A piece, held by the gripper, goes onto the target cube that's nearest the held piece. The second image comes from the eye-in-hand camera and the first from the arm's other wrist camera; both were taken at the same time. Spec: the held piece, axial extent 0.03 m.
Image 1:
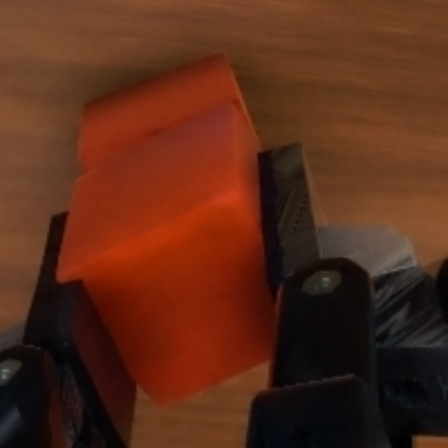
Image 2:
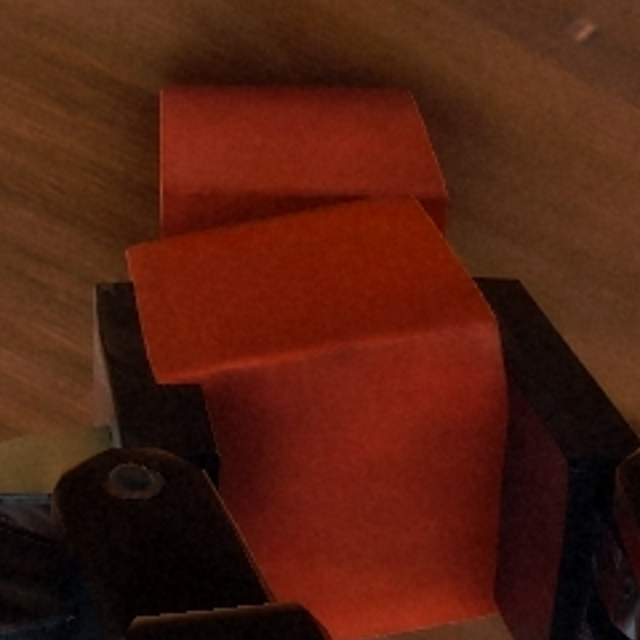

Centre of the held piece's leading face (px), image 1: [196, 204]
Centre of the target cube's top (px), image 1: [189, 204]
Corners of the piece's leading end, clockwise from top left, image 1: [74, 176], [230, 96], [311, 230], [165, 300]
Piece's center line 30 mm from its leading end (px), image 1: [196, 309]
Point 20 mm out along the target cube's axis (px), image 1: [198, 258]
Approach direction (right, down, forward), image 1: [-0.15, -0.45, 0.88]
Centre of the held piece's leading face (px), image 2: [287, 344]
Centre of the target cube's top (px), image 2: [298, 323]
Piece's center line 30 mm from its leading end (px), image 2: [347, 493]
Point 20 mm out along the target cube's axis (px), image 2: [313, 426]
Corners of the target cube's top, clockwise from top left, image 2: [159, 189], [451, 192], [431, 450], [157, 443]
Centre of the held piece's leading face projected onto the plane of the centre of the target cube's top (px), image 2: [285, 331]
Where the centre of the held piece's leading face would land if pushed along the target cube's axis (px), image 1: [194, 197]
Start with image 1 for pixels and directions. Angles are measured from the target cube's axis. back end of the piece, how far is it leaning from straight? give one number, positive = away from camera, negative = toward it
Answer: +5.3°
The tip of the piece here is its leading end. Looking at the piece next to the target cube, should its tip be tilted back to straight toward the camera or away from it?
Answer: Its tip should be tilted back away from the camera.
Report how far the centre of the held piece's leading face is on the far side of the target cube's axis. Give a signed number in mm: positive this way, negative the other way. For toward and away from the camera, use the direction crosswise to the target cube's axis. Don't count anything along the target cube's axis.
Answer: -1.3
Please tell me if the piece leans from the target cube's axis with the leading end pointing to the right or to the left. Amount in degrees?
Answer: Right, 5.0°
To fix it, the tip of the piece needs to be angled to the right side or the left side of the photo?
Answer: It needs to be angled to the left side.
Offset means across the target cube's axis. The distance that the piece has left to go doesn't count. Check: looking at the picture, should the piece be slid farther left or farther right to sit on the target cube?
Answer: Farther left
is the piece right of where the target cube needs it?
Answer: yes
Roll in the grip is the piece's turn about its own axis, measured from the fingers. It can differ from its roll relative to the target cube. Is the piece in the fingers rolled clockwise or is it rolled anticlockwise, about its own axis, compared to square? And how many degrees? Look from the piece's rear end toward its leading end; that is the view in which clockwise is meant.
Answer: Anticlockwise, 11.0°
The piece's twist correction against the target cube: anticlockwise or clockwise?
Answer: The twist correction is clockwise.
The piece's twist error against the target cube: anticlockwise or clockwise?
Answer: The twist error is anticlockwise.
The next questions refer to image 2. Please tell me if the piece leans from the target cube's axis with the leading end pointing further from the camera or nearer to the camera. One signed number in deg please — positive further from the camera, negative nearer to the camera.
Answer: +3.3
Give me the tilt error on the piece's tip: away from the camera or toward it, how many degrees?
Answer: Away from the camera, 3.3°
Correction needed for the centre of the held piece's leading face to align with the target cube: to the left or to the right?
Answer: Right
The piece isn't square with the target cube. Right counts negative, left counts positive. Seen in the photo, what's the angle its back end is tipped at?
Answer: -6.5°
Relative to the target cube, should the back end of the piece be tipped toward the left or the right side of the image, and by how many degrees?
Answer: Toward the left side, 6.5 degrees
